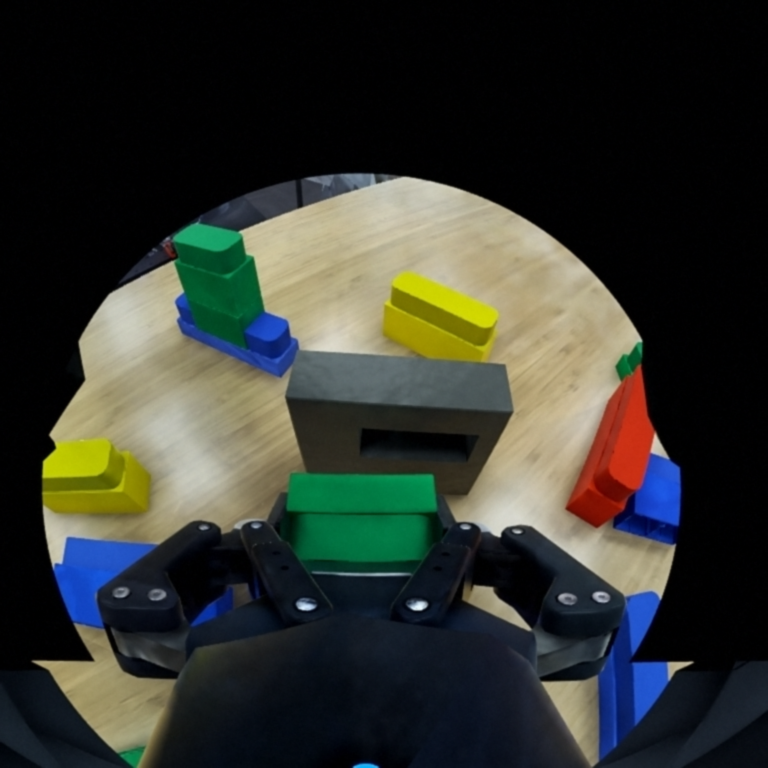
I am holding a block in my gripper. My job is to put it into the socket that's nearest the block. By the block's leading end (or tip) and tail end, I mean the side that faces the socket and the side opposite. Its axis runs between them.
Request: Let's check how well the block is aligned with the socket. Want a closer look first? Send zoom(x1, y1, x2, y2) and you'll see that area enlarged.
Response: zoom(170, 260, 560, 650)
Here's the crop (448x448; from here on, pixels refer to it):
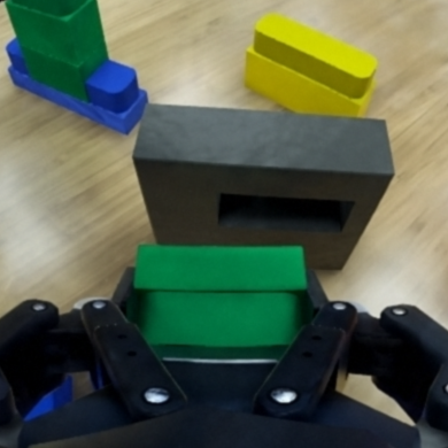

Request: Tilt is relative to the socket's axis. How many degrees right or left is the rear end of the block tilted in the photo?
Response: 4° right.

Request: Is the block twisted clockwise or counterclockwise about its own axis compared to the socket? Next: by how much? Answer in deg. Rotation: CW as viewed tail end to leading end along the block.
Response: 0 degrees

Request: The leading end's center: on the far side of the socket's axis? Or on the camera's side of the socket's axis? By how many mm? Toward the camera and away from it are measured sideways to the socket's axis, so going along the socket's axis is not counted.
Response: camera's side, 18.9 mm

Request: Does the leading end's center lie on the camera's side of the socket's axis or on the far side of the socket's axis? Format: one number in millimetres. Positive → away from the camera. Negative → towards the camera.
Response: -18.9

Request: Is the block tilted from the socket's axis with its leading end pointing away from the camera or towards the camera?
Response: away

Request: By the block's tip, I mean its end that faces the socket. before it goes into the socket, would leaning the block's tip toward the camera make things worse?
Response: no

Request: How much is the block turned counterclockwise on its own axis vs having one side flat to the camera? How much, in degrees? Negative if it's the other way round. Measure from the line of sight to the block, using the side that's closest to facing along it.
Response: 0
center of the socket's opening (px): x=283, y=214
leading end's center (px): x=220, y=266
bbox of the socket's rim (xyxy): [216, 193, 355, 233]
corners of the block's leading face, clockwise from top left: x=137, y=244, x=303, y=245, x=292, y=282, x=148, y=281
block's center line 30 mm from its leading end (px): x=220, y=335
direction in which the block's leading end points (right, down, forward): [-0.03, -0.71, 0.71]
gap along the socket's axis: 36.3 mm
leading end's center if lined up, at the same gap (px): x=282, y=285
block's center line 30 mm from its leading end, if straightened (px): x=214, y=337
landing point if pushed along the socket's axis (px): x=227, y=191
